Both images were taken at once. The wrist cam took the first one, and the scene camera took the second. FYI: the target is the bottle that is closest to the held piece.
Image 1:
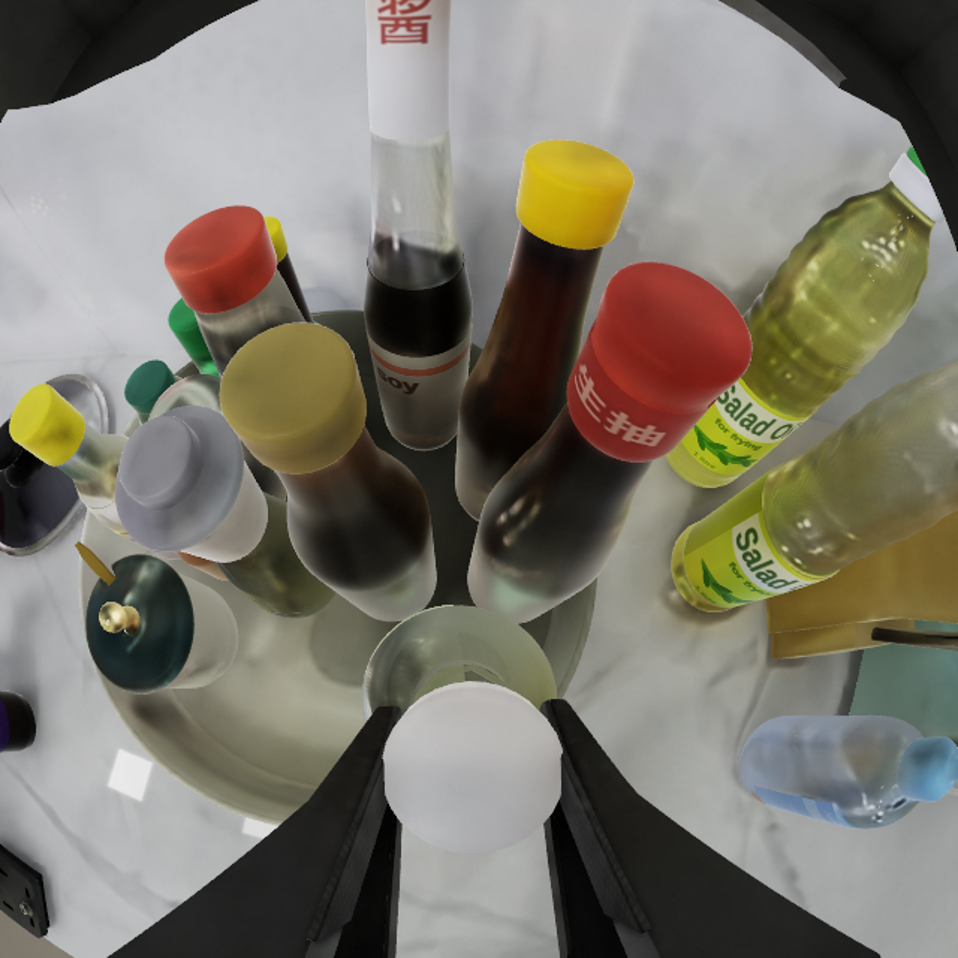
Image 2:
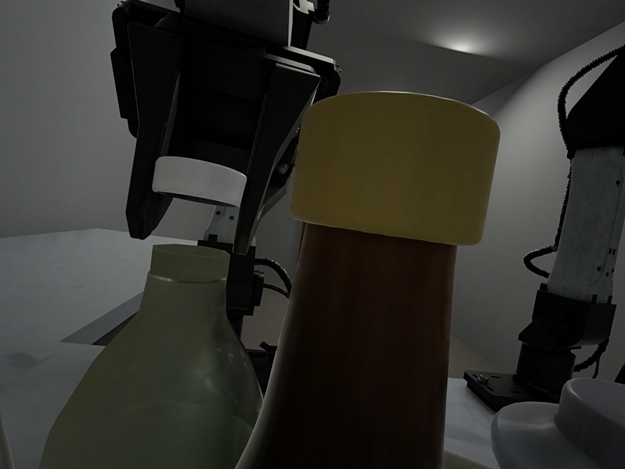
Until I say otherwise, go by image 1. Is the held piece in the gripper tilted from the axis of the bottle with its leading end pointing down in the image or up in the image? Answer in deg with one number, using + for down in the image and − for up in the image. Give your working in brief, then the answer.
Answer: Leading end at (472, 759)
10 mm back along its center line: (473, 774)
If it were straight, that would be at (475, 770)
The difference has a component of 4.0 px down in the image
At about 5.47 px/mm, that's 4.0 / 5.47 = 0.7 mm
Its tail end leans asin(0.7 / 10) = 4° that way, so its leading end points up in the image
=> -4
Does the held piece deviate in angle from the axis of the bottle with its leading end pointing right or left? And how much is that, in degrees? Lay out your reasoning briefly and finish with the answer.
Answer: Leading end at (472, 759)
10 mm back along its center line: (473, 774)
If it were straight, that would be at (475, 770)
The difference has a component of 1.9 px left
At about 5.98 px/mm, that's 1.9 / 5.98 = 0.3 mm
Its tail end leans asin(0.3 / 10) = 2° that way, so its leading end points right
=> 2 degrees right
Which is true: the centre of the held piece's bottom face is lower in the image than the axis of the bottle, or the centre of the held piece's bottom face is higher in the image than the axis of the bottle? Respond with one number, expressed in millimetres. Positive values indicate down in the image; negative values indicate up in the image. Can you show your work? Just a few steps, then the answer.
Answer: Leading end at (472, 759), bottle at (465, 719)
Gap along the axis ≈ 17.0 mm
Pushed straight on, it lands at (468, 745)
Its miss has a component of 26.0 px down in the image
Scale that way ≈ 4.24 px/mm
Offset = 26.0 / 4.24 = 6.1 mm
=> +6.1
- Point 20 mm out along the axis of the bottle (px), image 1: (469, 731)
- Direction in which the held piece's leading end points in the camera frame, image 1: [-0.03, 0.32, 0.95]
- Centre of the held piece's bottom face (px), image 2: (198, 200)
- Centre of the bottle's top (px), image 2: (192, 249)
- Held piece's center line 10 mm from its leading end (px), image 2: (203, 172)
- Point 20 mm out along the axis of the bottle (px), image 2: (199, 191)
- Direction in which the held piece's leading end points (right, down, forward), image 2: [-0.16, 0.99, -0.02]
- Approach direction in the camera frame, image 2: [-0.14, 0.99, 0.06]
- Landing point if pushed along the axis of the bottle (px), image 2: (193, 247)
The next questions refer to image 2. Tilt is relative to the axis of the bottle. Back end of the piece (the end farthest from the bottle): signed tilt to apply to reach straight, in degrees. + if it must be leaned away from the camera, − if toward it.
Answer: -4°
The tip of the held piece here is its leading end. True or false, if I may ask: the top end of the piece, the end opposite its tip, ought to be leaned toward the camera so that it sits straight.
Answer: True
